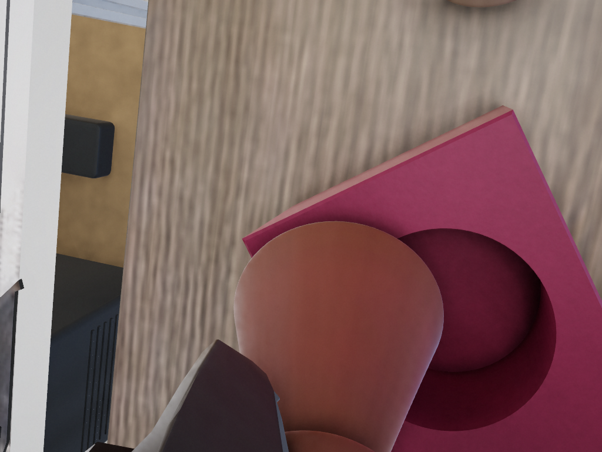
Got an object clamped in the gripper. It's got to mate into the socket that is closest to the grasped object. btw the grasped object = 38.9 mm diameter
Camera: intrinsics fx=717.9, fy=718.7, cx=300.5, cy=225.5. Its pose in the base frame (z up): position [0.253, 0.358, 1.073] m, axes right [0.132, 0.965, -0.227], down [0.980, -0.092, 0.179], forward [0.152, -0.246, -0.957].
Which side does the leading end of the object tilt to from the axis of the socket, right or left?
Left
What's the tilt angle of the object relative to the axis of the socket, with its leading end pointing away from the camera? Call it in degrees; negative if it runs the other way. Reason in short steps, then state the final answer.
If it were straight, the object would be seen about 20° from end-on
It's seen about 32° from end-on
Its rear end leans 32 - 20 = 12° away from the camera, so its leading end points toward the camera
Answer: -12
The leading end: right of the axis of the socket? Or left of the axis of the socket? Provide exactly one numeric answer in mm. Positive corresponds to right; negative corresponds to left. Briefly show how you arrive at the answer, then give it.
Leading end at x=337, y=313, socket at x=445, y=332
Gap along the axis ≈ 7.8 mm
Pushed straight in, it lands at x=344, y=301
Its miss has a component of 104.8 px left
Scale that way ≈ 5.18 px/mm
Offset = 104.8 / 5.18 = 20.2 mm
Answer: -20.2
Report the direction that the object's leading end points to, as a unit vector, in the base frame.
[-0.27, -0.08, -0.96]
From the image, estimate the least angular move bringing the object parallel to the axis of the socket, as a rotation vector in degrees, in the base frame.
[5, -16, 0]
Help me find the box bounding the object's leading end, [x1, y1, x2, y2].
[235, 218, 443, 396]
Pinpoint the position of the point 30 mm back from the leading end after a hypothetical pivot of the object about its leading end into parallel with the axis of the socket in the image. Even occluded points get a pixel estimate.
x=301, y=373
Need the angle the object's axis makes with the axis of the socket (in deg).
16 deg
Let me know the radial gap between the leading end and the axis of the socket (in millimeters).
20.3 mm
